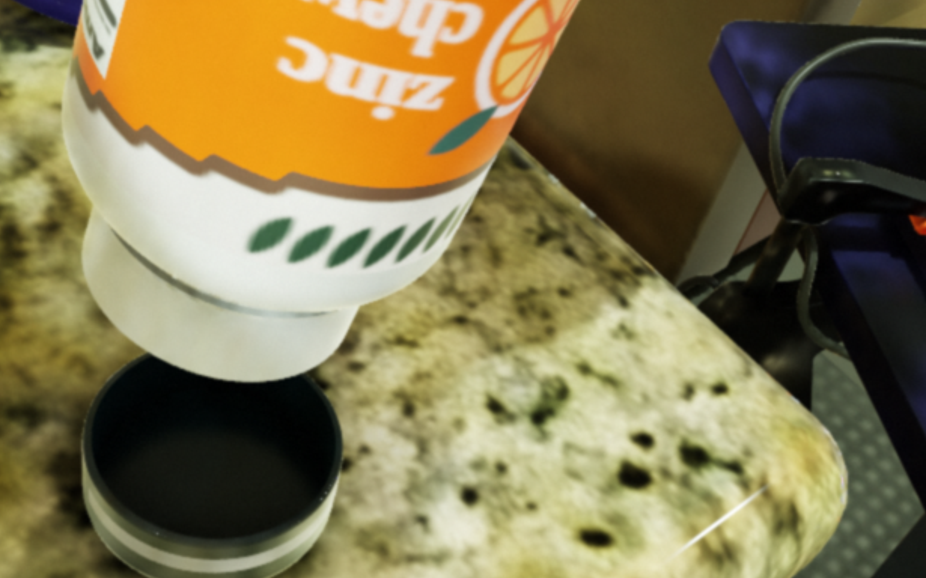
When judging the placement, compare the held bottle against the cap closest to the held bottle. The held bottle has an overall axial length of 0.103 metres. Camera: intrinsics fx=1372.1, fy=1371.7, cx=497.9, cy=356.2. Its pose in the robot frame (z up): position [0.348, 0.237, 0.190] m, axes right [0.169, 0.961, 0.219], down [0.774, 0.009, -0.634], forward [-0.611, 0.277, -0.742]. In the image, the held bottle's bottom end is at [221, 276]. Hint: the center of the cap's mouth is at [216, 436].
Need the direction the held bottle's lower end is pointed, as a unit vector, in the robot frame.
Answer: [0.03, -0.19, -0.98]

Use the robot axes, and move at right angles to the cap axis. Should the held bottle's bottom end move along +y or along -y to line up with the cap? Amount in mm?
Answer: +y, 1.6 mm

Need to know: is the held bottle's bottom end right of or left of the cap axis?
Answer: left

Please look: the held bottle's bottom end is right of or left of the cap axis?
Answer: left

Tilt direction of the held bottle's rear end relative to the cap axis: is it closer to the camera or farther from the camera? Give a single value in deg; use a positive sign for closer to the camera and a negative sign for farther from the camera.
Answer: -2.9

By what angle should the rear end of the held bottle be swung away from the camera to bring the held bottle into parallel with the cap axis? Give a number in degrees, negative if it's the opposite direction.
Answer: -2.9

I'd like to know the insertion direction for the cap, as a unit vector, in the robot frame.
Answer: [0.00, 0.00, -1.00]

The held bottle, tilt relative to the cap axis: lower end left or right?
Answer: left

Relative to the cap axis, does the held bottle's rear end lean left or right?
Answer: right

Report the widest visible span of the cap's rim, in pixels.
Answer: 244 px

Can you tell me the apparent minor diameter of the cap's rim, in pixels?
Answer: 193 px

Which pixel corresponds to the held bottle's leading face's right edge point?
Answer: [351, 308]

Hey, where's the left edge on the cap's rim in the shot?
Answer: [91, 424]

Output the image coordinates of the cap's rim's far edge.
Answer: [225, 344]

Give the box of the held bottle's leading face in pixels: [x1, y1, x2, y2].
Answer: [81, 180, 351, 381]

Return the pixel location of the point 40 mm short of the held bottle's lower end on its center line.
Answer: [311, 40]

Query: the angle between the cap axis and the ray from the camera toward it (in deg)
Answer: 36.3°

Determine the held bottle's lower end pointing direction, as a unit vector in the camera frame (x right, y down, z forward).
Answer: [-0.39, 0.64, 0.66]

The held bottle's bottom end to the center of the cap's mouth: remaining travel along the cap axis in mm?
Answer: 36.6 mm

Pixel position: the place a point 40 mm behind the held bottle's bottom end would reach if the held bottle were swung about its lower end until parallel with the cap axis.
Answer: [246, 37]

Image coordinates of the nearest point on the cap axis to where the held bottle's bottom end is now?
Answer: [234, 276]

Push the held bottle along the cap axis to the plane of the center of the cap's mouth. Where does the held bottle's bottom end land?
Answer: [205, 436]
